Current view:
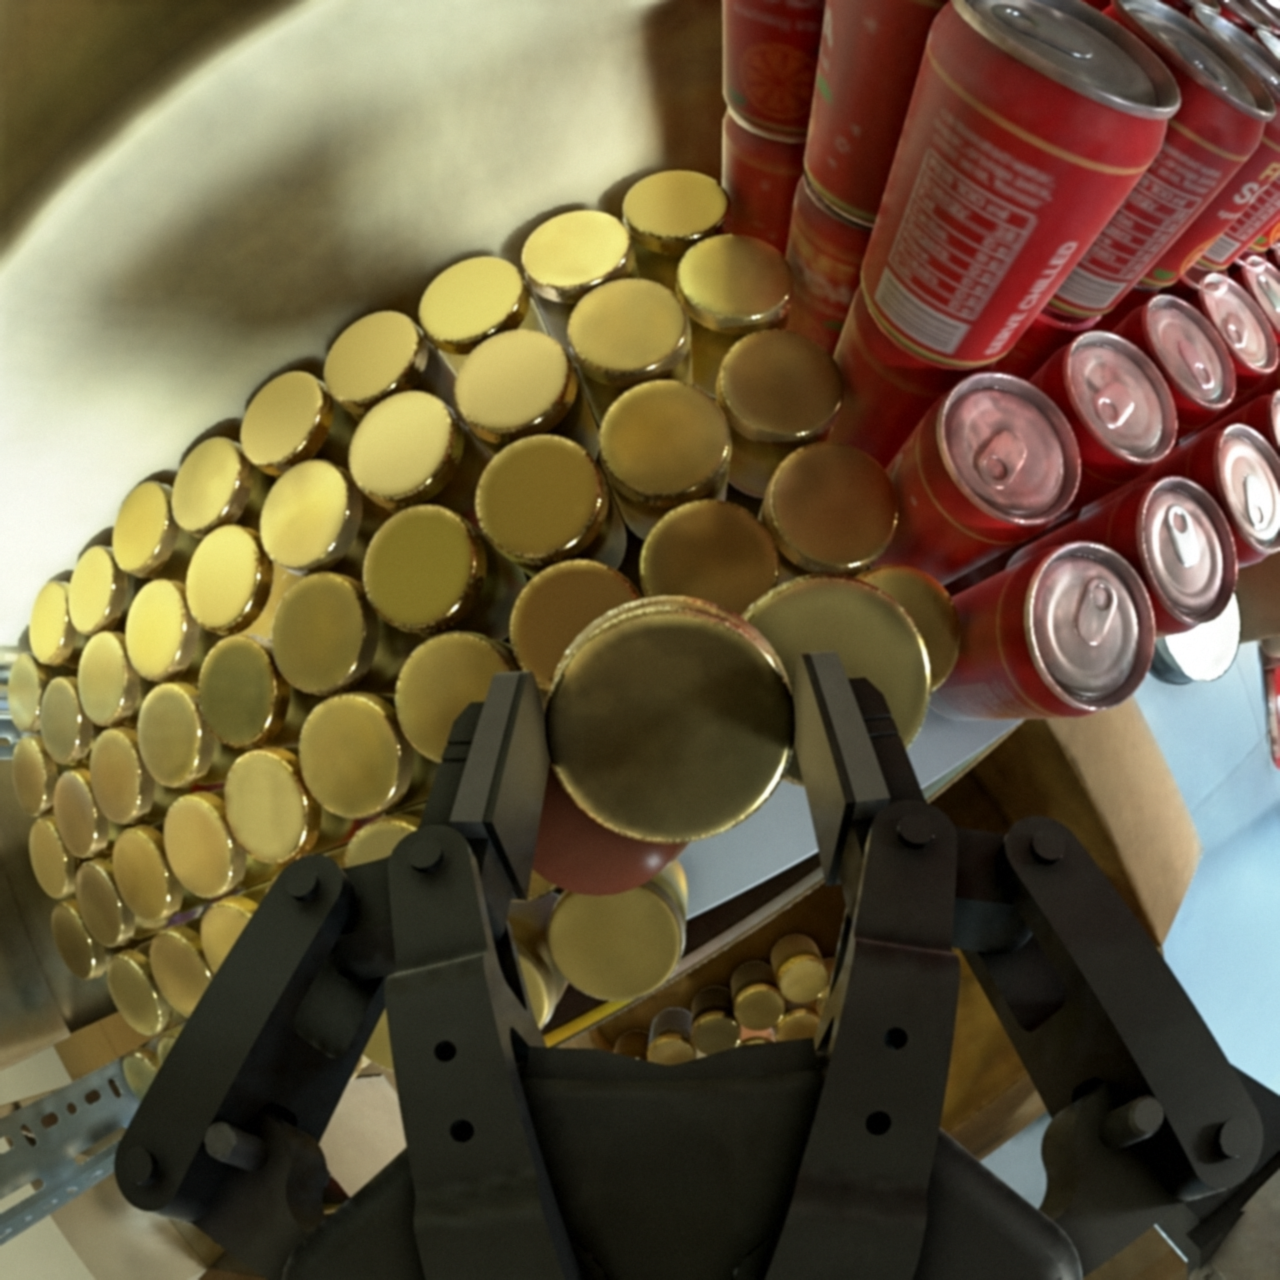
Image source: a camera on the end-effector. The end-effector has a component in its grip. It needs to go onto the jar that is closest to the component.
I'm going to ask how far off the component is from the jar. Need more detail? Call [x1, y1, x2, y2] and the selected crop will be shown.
[330, 400, 970, 1040]
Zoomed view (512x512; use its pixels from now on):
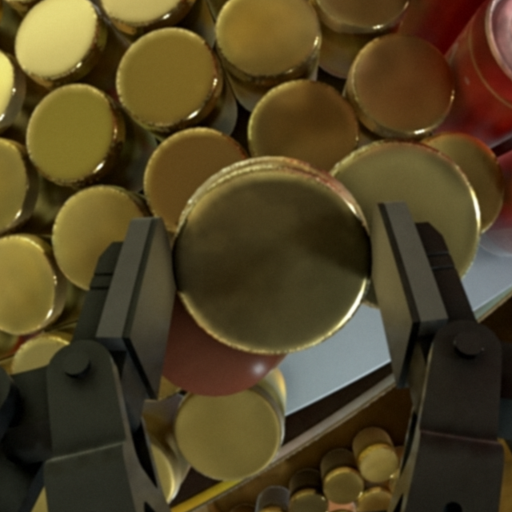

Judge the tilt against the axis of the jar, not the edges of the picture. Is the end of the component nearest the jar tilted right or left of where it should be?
left

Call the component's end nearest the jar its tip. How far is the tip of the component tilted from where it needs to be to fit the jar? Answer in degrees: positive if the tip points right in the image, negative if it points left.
-2°

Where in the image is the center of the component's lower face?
(272, 254)

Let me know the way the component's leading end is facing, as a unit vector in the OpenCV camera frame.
[0.05, -0.20, 0.98]

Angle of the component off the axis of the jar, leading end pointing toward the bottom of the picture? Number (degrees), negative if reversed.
-17

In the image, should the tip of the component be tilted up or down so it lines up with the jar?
down

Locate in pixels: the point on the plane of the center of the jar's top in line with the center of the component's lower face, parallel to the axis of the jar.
(274, 253)

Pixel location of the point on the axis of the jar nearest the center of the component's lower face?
(203, 331)

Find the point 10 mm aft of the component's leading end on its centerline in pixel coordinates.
(272, 267)

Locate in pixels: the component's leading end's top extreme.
(271, 156)

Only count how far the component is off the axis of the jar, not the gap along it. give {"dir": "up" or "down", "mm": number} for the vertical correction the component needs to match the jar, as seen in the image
{"dir": "down", "mm": 20.9}

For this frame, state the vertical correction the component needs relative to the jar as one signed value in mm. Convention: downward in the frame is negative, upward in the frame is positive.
-20.9 mm

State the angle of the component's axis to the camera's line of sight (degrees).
18°

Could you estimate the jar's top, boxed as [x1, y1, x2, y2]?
[139, 251, 285, 396]

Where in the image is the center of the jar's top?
(210, 325)

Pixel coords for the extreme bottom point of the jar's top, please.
(211, 397)
